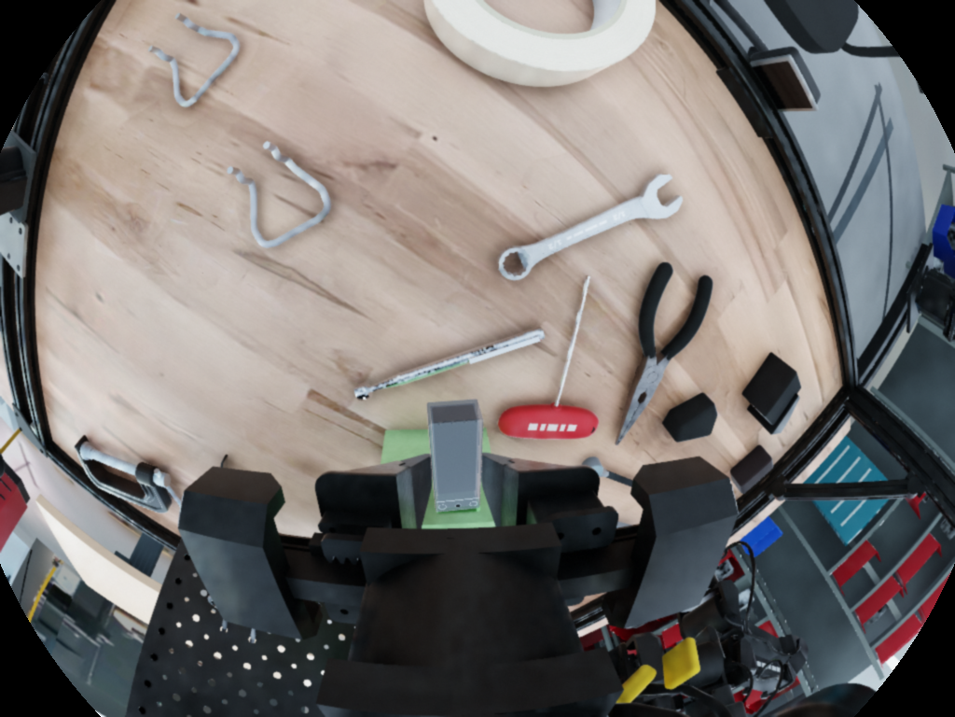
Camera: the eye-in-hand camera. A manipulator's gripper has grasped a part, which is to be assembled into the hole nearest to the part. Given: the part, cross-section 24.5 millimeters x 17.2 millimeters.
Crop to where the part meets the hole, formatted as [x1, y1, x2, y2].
[380, 370, 580, 570]
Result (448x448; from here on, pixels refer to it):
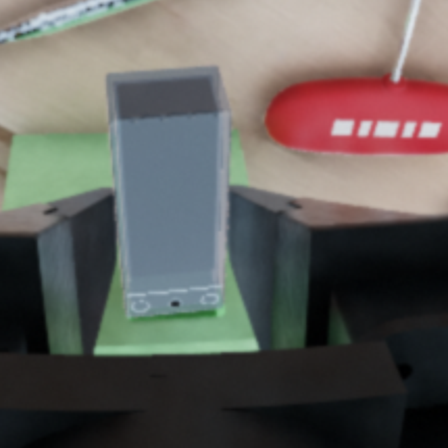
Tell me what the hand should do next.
Roll the part 3 degrees clockwise, as seen from its rear end. Move the part 0.8 mm to the right and 7.4 mm further from the camera. Then guide it straight in.
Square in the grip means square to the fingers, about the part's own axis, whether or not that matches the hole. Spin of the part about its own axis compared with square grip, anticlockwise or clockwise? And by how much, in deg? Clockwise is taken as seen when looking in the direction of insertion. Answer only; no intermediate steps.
anticlockwise, 6 degrees
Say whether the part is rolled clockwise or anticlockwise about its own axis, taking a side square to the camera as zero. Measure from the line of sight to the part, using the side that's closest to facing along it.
anticlockwise
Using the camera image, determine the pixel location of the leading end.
(171, 289)
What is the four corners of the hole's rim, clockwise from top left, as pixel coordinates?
(125, 267), (218, 263), (226, 315), (127, 320)
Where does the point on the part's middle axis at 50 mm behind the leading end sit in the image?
(167, 142)
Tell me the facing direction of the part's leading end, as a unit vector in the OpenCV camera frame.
[-0.02, 0.88, 0.48]
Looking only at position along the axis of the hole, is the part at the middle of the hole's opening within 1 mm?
no
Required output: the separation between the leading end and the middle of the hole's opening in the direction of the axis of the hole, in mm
10.5 mm
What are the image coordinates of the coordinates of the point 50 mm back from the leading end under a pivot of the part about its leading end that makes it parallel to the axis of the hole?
(170, 143)
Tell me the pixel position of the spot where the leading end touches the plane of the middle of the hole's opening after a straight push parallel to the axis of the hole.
(171, 313)
